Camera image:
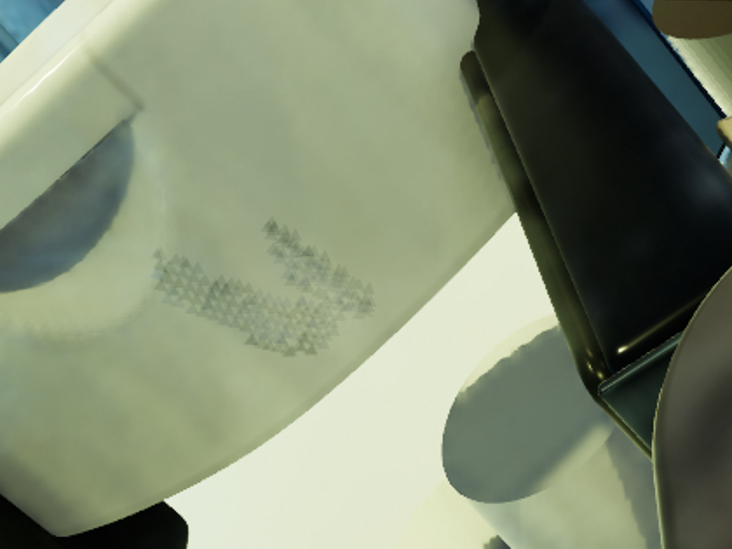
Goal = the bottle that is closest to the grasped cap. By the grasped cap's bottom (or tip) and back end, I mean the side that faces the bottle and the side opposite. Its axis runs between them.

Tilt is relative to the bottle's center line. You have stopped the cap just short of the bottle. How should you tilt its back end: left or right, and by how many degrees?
Right, 3°
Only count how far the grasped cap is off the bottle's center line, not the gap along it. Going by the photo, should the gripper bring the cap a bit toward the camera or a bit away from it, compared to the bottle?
A bit away from the camera, 3 mm.
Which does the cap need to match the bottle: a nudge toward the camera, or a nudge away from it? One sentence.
It needs a nudge away from the camera.
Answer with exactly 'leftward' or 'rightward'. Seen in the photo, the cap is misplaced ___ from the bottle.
leftward
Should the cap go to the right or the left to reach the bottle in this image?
The right
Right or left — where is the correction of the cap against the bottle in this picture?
Right
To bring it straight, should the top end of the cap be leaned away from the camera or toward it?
Lean it 4 degrees away from the camera.
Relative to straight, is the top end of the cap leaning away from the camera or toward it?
It leans 4 degrees toward the camera.
